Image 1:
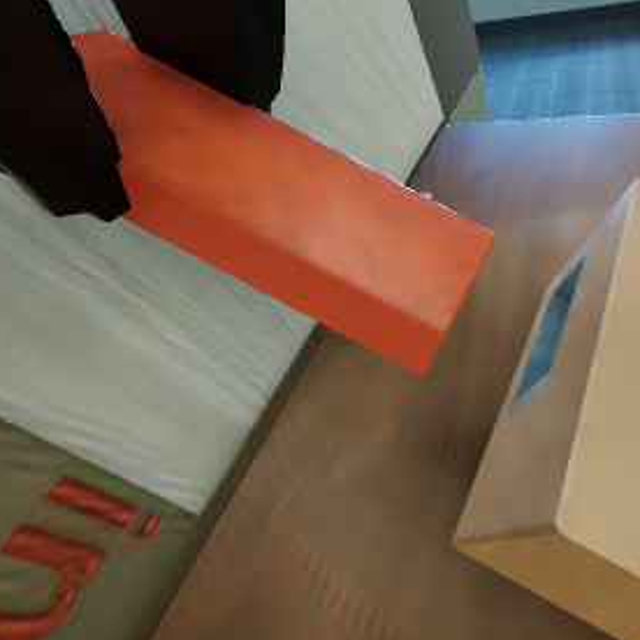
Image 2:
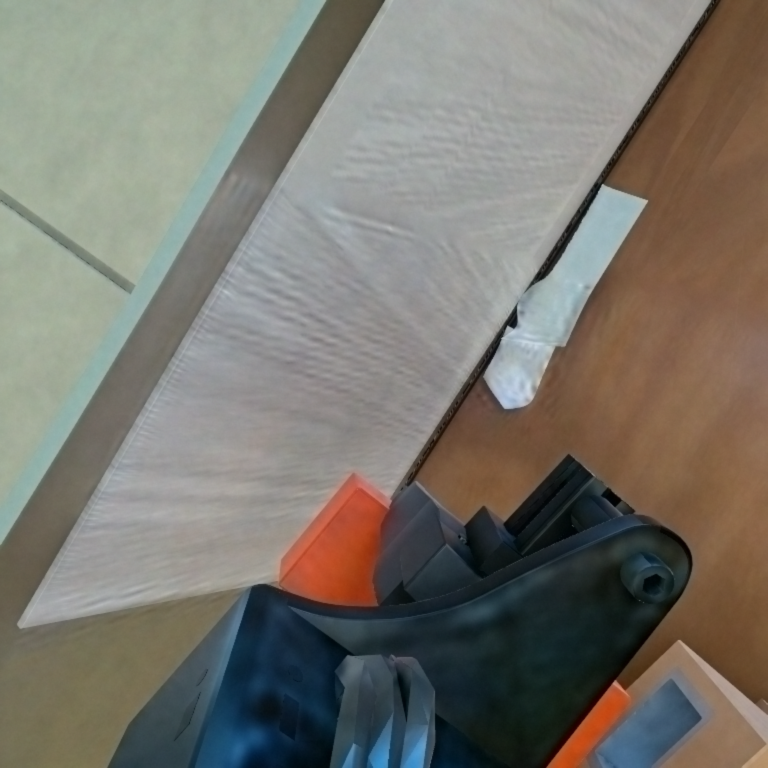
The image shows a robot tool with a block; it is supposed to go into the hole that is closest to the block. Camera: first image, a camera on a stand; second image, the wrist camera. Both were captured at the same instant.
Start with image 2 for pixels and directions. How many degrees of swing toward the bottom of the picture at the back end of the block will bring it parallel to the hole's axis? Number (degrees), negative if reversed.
-1
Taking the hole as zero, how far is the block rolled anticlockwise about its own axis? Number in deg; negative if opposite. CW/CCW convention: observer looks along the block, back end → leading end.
7
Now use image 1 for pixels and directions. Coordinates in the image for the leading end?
[463, 301]
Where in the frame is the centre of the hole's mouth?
[551, 325]
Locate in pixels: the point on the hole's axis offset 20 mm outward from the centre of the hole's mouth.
[462, 277]
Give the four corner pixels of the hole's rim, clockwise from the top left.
[585, 254], [549, 371], [513, 401], [552, 293]
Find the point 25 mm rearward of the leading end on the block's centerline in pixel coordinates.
[342, 237]
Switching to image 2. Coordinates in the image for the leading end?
[583, 726]
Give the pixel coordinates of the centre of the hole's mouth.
[645, 735]
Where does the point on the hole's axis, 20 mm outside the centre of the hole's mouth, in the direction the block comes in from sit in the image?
[592, 692]
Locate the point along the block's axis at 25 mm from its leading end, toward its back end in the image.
[512, 672]
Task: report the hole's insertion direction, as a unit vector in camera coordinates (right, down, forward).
[0.75, 0.64, 0.16]
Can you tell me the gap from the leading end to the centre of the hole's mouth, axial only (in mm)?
17.5
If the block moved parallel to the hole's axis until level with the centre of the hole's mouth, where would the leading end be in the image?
[630, 763]
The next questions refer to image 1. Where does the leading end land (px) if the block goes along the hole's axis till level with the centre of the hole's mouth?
[548, 347]
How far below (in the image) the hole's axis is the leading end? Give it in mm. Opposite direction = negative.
3.9
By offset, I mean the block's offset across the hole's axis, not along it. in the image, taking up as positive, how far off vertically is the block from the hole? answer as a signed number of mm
-3.9 mm
